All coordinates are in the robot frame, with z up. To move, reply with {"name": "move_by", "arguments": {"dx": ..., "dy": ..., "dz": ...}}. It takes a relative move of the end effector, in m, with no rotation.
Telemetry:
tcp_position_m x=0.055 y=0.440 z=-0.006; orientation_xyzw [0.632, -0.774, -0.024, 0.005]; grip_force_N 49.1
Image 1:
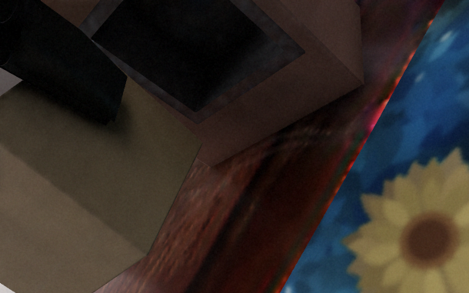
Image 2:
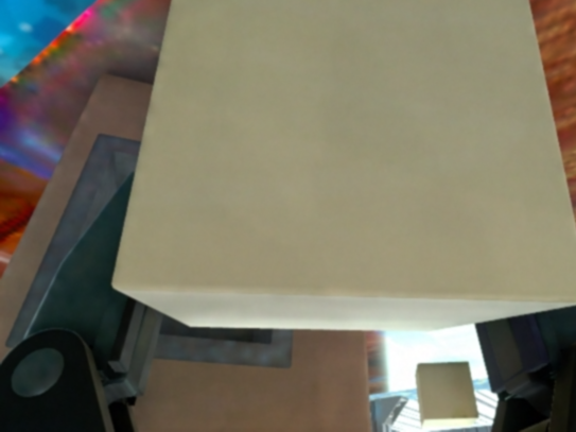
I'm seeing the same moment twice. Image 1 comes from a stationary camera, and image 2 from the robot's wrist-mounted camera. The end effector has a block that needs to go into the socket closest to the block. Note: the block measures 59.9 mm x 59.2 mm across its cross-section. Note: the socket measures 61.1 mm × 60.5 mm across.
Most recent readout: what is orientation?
[0.632, -0.774, -0.024, 0.005]
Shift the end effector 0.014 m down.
{"name": "move_by", "arguments": {"dx": 0.000, "dy": 0.000, "dz": -0.014}}
